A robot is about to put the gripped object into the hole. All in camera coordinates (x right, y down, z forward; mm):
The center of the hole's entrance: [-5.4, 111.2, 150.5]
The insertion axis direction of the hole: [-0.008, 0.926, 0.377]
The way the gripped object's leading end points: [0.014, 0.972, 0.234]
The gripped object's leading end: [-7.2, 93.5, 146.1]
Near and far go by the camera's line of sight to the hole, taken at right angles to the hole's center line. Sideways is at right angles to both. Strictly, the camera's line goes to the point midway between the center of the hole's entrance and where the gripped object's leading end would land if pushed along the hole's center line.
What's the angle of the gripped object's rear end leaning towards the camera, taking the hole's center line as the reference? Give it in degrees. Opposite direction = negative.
-9
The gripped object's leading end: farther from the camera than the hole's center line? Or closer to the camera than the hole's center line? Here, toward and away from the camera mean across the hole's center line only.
Farther
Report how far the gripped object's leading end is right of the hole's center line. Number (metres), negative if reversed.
-0.0018
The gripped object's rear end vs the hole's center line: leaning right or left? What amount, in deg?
Left, 1°
